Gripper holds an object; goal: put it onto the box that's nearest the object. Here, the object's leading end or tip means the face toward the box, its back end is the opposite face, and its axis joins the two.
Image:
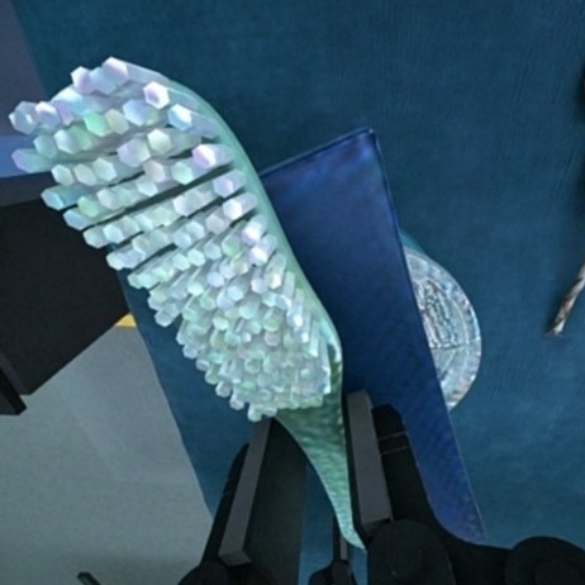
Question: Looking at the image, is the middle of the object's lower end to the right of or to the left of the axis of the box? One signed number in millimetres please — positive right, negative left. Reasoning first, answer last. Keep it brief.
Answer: Leading end at (313, 408), box at (366, 432)
Gap along the axis ≈ 4.1 mm
Pushed straight on, it lands at (314, 397)
Its miss has a component of 52.9 px left
Scale that way ≈ 3.29 px/mm
Offset = 52.9 / 3.29 = 16.1 mm
=> -16.1
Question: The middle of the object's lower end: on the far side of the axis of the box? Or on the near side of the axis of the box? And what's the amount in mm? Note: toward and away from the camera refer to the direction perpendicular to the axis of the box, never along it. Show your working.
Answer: Leading end at (313, 408), box at (366, 432)
Gap along the axis ≈ 4.1 mm
Pushed straight on, it lands at (314, 397)
Its miss has a component of 33.4 px to the near side
Scale that way ≈ 2.3 px/mm
Offset = 33.4 / 2.3 = 14.5 mm
=> near side, 14.5 mm
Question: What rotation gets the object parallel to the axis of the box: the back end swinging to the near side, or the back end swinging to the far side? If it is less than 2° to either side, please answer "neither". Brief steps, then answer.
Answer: If it were straight, the object would be seen about 47° from end-on
It's seen about 47° from end-on
Its back end leans 47 - 47 = 0°
=> neither
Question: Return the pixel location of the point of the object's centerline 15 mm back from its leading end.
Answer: (309, 454)
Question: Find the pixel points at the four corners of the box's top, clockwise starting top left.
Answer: (142, 232), (371, 125), (488, 541), (364, 555)
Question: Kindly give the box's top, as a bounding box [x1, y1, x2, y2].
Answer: [142, 125, 488, 555]
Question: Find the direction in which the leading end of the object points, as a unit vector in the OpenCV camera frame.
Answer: [0.03, -0.53, 0.85]
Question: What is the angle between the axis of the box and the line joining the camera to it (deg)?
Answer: 50°
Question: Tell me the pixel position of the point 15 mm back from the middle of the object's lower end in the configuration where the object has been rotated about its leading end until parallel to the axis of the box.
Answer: (307, 454)
